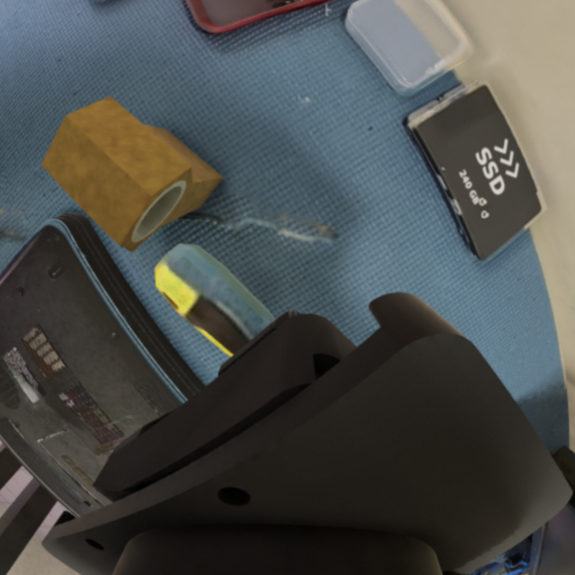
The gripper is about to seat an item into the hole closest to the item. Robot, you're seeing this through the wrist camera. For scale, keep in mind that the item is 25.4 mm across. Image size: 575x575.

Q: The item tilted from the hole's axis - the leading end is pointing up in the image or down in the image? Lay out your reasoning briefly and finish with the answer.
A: Leading end at (165, 254)
30 mm back along its center line: (222, 309)
If it were straight, that would be at (226, 306)
The difference has a component of 5.0 px down in the image
At about 2.61 px/mm, that's 5.0 / 2.61 = 1.9 mm
Its back end leans asin(1.9 / 30) = 4° that way, so its leading end points up in the image
Final answer: Up
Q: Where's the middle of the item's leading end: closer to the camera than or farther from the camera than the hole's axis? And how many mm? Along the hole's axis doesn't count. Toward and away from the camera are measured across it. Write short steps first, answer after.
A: Leading end at (165, 254), hole at (159, 212)
Gap along the axis ≈ 14.1 mm
Pushed straight in, it lands at (138, 230)
Its miss has a component of 3.3 px closer to the camera
Scale that way ≈ 0.63 px/mm
Offset = 3.3 / 0.63 = 5.2 mm
Final answer: Closer, 5.2 mm
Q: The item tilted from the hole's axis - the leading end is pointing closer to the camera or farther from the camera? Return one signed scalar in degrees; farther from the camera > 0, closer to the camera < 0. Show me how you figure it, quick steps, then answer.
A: If it were straight, the item would be seen about 81° from end-on
It's seen about 83° from end-on
Its back end leans 83 - 81 = 2° farther from the camera, so its leading end points closer to the camera
Final answer: -2
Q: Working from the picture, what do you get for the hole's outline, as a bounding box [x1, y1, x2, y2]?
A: [136, 186, 181, 237]
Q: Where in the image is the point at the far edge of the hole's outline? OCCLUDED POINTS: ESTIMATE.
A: (164, 217)
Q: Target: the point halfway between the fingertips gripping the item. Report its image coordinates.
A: (288, 355)
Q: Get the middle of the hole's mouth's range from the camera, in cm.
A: 13.3 cm
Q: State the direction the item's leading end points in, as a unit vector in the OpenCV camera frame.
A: [-0.72, -0.69, -0.04]
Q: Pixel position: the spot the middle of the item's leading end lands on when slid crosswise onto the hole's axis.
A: (185, 234)
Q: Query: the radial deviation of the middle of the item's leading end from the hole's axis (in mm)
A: 12.1 mm
